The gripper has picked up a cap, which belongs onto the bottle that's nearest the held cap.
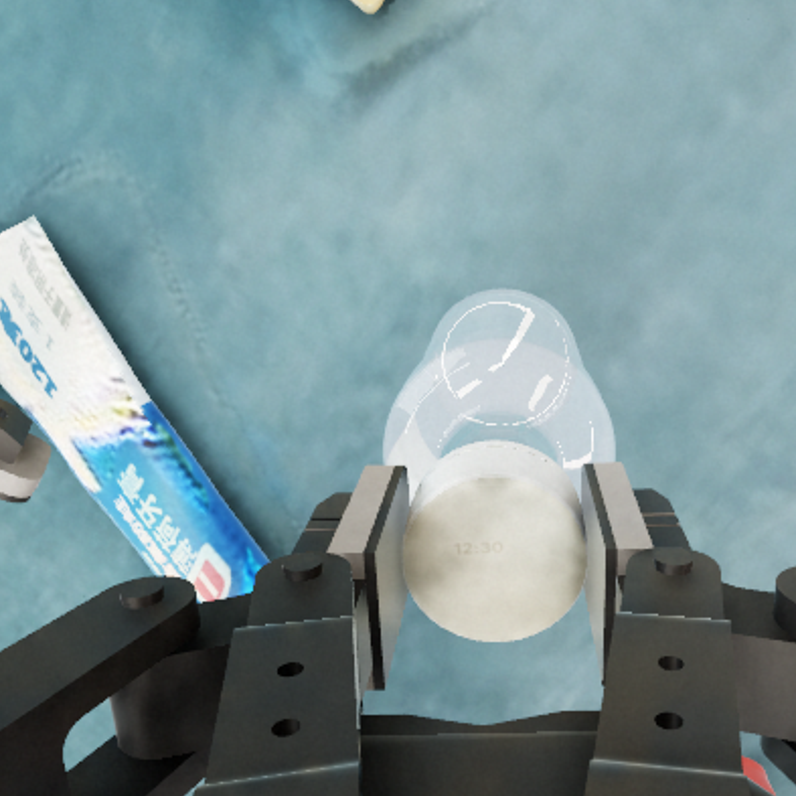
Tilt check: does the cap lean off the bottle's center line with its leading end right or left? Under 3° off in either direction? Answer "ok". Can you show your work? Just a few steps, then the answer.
Leading end at (496, 520)
10 mm back along its center line: (495, 544)
If it were straight, that would be at (495, 539)
The difference has a component of 0.6 px right
At about 5.77 px/mm, that's 0.6 / 5.77 = 0.1 mm
Its back end leans asin(0.1 / 10) = 1° that way, so its leading end points left
Final answer: ok

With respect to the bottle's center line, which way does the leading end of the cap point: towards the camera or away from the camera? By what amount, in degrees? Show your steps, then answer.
Leading end at (496, 520)
10 mm back along its center line: (495, 544)
If it were straight, that would be at (495, 539)
The difference has a component of 5.2 px away from the camera
At about 5.42 px/mm, that's 5.2 / 5.42 = 1.0 mm
Its back end leans asin(1.0 / 10) = 6° that way, so its leading end points towards the camera
Final answer: Towards, 6°

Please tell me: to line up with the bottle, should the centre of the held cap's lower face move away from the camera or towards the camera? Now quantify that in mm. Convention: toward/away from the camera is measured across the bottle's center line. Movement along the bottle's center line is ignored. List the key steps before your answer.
Leading end at (496, 520), bottle at (498, 487)
Gap along the axis ≈ 21.5 mm
Pushed straight on, it lands at (498, 486)
Its miss has a component of 1.6 px towards the camera
Scale that way ≈ 4.62 px/mm
Offset = 1.6 / 4.62 = 0.3 mm
Final answer: Away, 0.3 mm

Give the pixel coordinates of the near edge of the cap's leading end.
(502, 439)

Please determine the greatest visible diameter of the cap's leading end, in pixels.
171 px

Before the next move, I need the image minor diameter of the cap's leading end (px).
155 px

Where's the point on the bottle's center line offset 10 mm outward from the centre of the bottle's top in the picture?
(497, 502)

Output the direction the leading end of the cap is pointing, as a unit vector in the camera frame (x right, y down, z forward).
[-0.03, -0.35, 0.94]

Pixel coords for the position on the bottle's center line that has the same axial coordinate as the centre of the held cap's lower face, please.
(495, 521)
